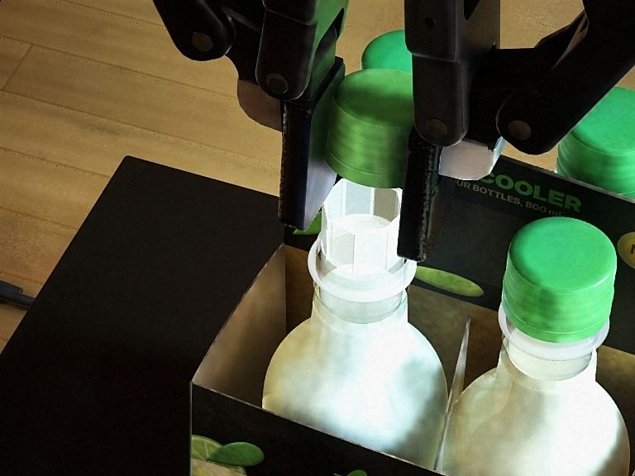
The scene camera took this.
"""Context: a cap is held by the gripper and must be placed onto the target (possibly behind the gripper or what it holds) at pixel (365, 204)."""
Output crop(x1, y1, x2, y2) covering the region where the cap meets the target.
crop(250, 70, 480, 300)
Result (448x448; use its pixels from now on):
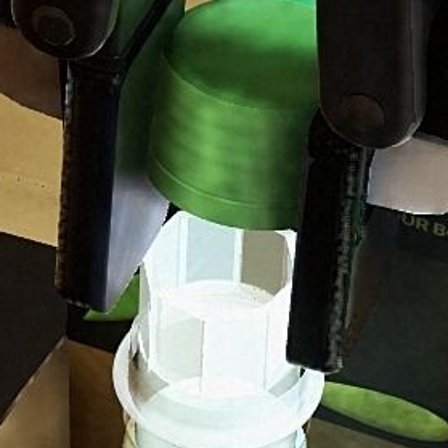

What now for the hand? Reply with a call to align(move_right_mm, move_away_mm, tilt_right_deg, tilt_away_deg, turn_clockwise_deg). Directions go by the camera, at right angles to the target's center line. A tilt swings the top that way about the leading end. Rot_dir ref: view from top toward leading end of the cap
align(-2.6, -1.0, -4, -10, 0)

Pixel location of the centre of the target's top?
(224, 262)

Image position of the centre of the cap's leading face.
(250, 170)

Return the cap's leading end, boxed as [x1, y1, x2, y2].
[143, 111, 356, 231]

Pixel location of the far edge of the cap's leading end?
(252, 112)

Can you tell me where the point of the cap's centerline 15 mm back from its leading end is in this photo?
(265, 64)

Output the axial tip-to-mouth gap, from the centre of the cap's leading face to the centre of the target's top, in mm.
14.7 mm

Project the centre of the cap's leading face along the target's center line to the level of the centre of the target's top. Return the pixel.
(245, 257)
